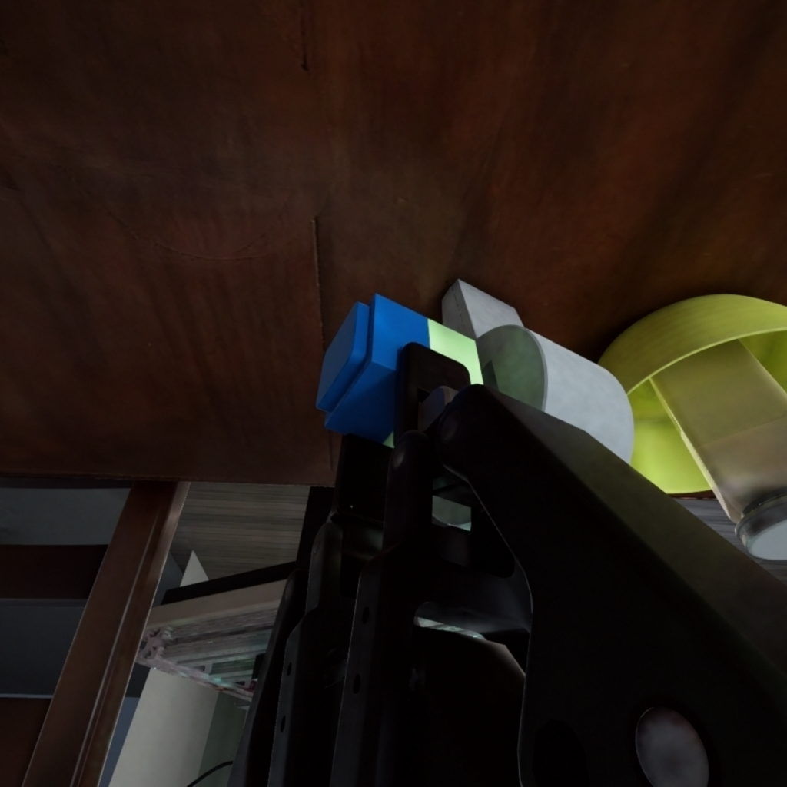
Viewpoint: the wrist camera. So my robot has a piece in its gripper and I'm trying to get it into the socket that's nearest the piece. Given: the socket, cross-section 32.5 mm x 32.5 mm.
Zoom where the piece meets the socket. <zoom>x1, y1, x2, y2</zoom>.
<zoom>250, 190, 580, 520</zoom>
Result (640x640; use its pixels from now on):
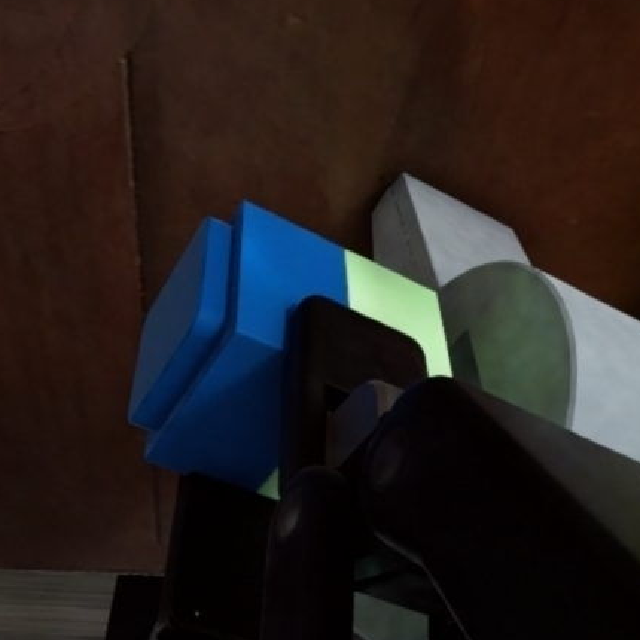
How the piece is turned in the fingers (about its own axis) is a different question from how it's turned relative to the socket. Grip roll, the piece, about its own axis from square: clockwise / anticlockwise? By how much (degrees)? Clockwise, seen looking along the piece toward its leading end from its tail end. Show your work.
Across its leading end, its midline runs from [343, 461] to [448, 352]
Square in the fingers, that would run from [343, 462] to [448, 351]
So it's rolled about 1° clockwise
=> clockwise, 1 degree
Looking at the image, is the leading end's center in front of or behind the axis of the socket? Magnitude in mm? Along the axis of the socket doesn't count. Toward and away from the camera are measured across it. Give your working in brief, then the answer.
Leading end at [392, 410], socket at [426, 445]
Gap along the axis ≈ 10.5 mm
Pushed straight in, it lands at [441, 430]
Its miss has a component of 7.8 px toward the viewer
Scale that way ≈ 2.84 px/mm
Offset = 7.8 / 2.84 = 2.7 mm
=> in front, 2.7 mm
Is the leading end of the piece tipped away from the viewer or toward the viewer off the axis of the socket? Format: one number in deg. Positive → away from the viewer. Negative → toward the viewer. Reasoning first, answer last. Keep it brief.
If it were straight, the piece would be seen about 63° from end-on
It's seen about 62° from end-on
Its tail end leans 63 - 62 = 1° toward the viewer, so its leading end points away from the viewer
=> +1
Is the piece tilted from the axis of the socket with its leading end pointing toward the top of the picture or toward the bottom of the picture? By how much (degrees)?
0 degrees
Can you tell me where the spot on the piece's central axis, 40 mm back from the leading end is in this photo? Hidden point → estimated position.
[184, 325]
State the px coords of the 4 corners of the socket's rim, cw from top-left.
[467, 327], [500, 461], [384, 565], [370, 433]
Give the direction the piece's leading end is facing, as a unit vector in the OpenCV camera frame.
[0.87, 0.34, 0.35]
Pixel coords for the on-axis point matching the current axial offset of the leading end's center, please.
[378, 426]
